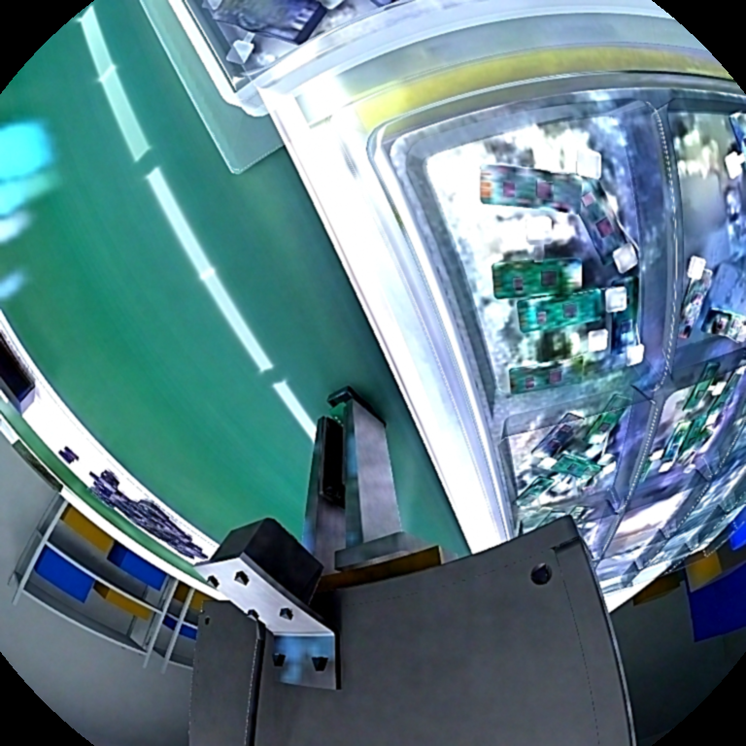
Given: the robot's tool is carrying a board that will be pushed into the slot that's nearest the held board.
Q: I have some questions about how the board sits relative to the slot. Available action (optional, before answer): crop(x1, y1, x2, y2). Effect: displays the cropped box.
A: crop(300, 380, 400, 480)
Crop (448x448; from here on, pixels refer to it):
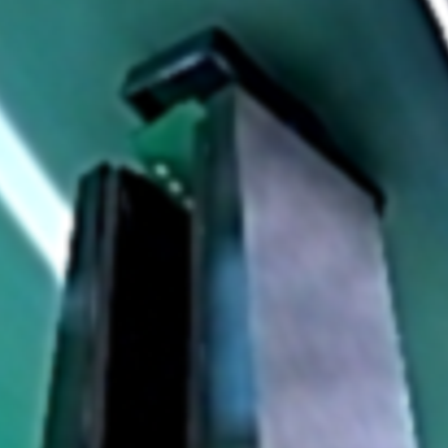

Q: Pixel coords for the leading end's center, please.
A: (239, 209)

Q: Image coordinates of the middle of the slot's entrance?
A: (253, 160)

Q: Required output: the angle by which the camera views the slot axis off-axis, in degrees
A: 48 degrees

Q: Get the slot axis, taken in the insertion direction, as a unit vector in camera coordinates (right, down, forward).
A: [0.16, -0.62, 0.77]

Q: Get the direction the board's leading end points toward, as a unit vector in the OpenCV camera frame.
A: [0.17, -0.38, 0.91]

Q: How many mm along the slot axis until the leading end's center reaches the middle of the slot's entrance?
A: 8.2 mm

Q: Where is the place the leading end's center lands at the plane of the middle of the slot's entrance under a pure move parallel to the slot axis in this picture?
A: (253, 158)

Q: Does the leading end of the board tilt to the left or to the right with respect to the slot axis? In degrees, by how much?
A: right, 5 degrees

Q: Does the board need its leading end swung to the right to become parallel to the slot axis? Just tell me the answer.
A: no

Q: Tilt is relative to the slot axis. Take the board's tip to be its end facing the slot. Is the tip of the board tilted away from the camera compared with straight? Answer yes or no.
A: yes

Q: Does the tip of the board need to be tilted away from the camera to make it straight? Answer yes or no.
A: no

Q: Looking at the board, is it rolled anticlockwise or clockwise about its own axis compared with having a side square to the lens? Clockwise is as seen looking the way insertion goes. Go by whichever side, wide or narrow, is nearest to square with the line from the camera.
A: clockwise
